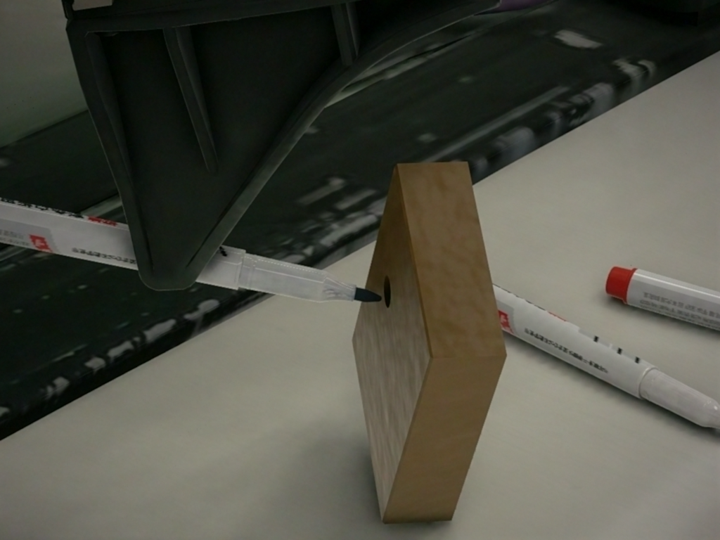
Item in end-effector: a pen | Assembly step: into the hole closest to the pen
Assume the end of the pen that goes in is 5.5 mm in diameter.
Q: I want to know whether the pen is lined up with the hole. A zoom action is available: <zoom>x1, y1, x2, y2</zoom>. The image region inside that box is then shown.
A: <zoom>280, 230, 440, 390</zoom>
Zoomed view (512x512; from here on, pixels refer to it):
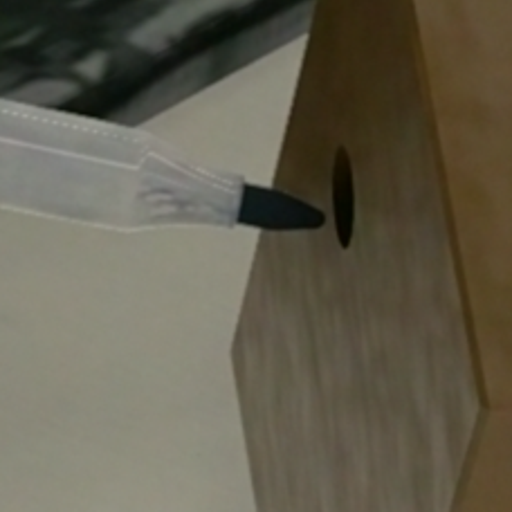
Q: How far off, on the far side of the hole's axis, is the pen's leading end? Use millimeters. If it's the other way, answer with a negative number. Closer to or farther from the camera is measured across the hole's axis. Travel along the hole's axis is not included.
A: -1.5
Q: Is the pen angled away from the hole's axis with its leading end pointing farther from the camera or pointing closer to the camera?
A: closer
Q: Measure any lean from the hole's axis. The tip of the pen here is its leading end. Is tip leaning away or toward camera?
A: toward
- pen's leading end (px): (325, 220)
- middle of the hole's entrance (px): (343, 196)
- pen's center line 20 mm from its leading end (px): (75, 168)
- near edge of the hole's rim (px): (354, 196)
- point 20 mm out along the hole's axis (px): (92, 206)
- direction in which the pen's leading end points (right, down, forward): [0.98, 0.20, 0.02]
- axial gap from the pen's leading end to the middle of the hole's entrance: 1.8 mm
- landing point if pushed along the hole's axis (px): (348, 219)
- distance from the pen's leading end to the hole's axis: 2.4 mm
